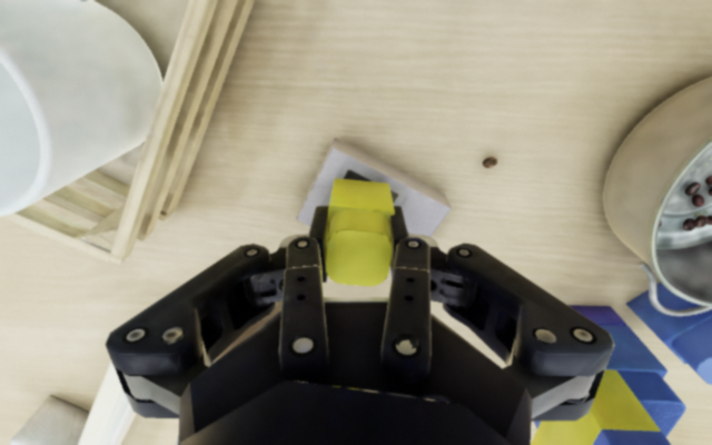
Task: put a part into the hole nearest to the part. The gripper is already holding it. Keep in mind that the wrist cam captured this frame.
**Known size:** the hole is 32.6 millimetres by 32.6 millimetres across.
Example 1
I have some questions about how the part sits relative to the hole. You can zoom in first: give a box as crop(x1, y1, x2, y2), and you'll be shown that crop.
crop(290, 110, 460, 280)
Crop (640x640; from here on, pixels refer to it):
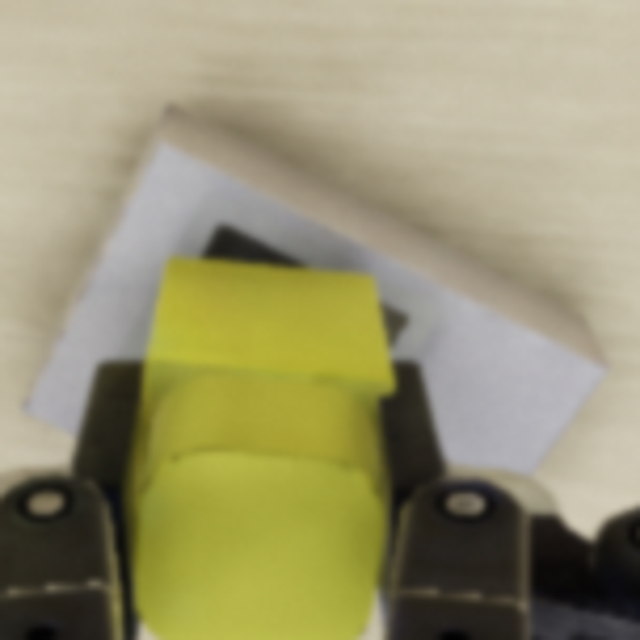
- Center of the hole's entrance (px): [265, 357]
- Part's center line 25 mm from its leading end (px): [260, 433]
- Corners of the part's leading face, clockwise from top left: [166, 255], [375, 275], [349, 458], [153, 440]
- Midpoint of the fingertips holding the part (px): [260, 421]
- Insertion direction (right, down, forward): [0.01, -0.47, 0.88]
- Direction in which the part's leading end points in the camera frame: [0.01, -0.44, 0.90]
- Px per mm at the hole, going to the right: 6.5
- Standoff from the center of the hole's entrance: 1.5 mm
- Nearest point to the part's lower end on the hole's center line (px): [265, 361]
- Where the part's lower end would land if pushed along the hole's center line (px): [261, 356]

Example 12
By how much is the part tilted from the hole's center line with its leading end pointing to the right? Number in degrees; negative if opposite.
0

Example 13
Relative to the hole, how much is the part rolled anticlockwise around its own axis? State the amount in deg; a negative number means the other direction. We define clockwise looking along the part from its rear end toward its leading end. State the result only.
22
